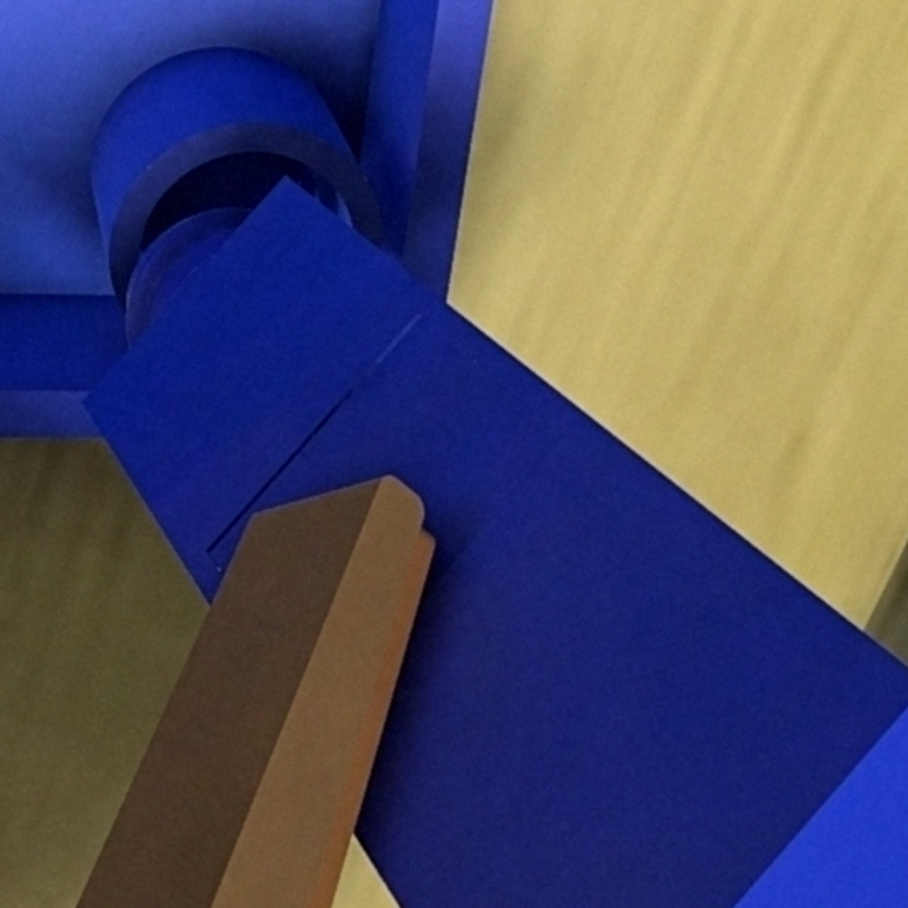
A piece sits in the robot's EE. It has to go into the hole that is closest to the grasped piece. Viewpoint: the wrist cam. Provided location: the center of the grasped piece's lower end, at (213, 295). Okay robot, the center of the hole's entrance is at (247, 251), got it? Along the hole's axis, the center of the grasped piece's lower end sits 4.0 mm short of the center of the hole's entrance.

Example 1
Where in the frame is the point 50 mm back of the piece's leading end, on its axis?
(380, 474)
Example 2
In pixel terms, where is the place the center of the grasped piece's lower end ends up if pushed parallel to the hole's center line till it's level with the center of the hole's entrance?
(209, 279)
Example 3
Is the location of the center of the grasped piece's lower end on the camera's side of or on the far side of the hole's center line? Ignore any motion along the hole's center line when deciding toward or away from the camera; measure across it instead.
Far side
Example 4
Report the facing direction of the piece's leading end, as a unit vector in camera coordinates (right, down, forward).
[-0.37, -0.28, 0.89]
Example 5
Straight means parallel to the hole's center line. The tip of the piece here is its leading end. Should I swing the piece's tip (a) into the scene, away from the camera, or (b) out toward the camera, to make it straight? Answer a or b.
b
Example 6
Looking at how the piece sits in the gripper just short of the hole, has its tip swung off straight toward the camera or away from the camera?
Its tip has swung 4° away from the camera.
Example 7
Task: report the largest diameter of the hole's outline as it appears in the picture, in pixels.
215 px
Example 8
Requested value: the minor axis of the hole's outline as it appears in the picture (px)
189 px
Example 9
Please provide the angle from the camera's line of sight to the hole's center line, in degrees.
27°
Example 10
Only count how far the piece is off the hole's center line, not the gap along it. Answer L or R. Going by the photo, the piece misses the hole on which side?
L
